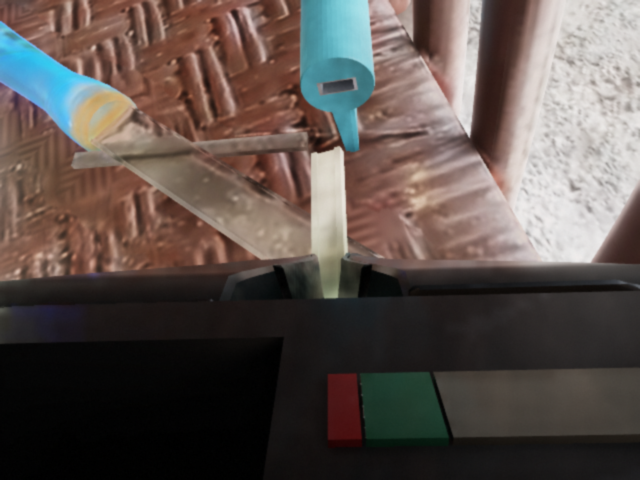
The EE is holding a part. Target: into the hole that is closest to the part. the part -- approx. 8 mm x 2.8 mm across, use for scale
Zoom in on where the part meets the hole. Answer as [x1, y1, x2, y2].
[200, 50, 470, 320]
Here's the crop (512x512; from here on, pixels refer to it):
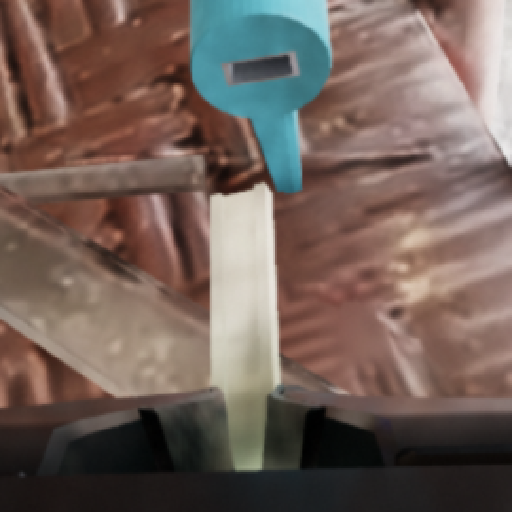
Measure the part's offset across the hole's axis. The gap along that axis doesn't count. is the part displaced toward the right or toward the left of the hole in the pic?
toward the left
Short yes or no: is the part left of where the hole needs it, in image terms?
Yes
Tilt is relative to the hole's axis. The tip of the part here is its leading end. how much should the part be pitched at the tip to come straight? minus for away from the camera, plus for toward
-2.4°
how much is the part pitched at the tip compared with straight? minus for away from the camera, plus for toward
+2.4°
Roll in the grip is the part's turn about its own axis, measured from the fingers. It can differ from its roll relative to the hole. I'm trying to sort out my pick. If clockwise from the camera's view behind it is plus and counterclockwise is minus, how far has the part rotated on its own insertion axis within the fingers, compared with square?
-19.8°
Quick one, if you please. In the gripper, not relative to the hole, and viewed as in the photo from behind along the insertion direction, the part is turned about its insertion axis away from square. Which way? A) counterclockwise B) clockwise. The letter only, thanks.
A
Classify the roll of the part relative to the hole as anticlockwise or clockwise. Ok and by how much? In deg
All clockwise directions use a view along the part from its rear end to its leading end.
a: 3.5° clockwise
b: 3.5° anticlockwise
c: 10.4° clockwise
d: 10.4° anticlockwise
d
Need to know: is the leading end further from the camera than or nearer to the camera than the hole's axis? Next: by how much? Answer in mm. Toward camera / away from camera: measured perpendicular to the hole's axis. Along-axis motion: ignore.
Further, 0.3 mm
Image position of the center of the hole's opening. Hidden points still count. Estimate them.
(260, 69)
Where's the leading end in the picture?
(241, 194)
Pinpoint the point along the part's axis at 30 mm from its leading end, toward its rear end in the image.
(246, 392)
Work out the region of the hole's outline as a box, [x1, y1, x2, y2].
[227, 54, 293, 83]
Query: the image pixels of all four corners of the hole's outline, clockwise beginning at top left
(227, 64), (289, 54), (293, 74), (232, 83)
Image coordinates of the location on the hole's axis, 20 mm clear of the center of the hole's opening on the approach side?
(264, 174)
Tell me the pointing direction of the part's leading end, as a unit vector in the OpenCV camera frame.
[-0.01, -0.89, 0.46]
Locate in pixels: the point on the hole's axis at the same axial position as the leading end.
(265, 192)
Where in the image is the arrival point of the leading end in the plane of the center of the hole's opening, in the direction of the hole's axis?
(238, 71)
